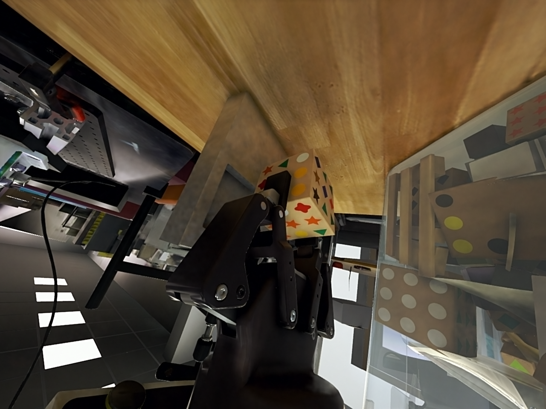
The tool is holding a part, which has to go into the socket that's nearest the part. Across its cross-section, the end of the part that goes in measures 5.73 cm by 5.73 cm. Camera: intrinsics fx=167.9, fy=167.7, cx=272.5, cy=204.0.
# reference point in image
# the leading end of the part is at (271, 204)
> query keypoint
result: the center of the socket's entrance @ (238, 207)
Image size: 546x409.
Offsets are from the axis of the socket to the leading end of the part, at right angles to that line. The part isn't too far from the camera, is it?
Yes, it is.

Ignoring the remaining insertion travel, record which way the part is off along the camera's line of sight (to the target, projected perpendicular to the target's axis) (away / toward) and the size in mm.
Away, 26 mm

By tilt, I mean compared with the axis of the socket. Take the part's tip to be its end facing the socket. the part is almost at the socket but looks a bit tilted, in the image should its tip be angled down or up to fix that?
its tip should be angled up.

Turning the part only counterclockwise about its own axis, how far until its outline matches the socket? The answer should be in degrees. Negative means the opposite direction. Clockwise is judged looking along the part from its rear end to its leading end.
12

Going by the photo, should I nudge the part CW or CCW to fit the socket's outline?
Nudge it 12° CCW.

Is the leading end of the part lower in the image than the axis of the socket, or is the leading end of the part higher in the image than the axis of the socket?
Higher

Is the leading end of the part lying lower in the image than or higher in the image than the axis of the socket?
Higher
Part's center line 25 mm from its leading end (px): (292, 199)
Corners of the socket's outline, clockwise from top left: (227, 162), (262, 193), (246, 244), (201, 227)
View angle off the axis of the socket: 47°
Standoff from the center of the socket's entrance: 22 mm
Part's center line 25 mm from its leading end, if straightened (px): (292, 205)
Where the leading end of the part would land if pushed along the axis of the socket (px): (254, 203)
